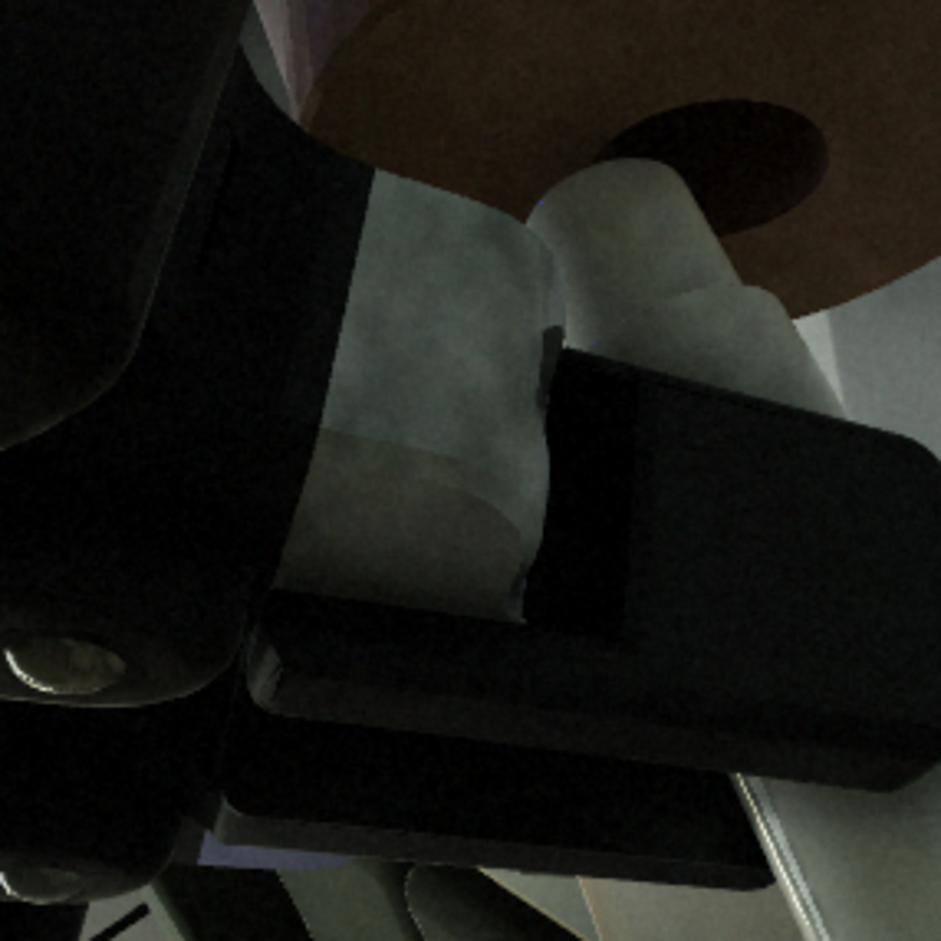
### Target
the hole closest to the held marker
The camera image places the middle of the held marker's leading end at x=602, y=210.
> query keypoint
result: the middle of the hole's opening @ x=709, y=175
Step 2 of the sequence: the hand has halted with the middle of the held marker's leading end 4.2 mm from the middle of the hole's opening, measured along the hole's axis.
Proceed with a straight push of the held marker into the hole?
No. Swing the held marker's back end 13.8 deg left and 2.2 deg away from the camera, pivoting on its leading end. Shift the held marker 8.8 mm right and 4.3 mm away from the camera. Then slide it straight in.
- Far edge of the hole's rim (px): x=717, y=237
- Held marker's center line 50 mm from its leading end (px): x=899, y=805
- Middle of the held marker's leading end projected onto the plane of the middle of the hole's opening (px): x=593, y=163
